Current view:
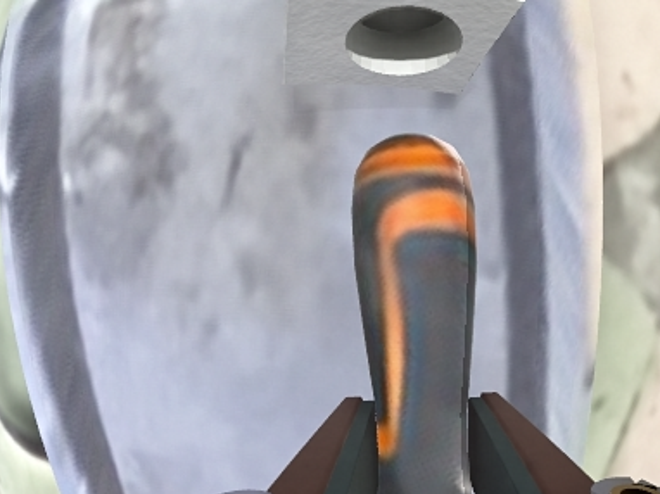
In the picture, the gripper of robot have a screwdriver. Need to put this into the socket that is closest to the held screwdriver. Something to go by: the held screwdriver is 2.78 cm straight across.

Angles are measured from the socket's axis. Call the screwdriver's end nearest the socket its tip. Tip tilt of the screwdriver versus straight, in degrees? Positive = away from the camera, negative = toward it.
-6.0°
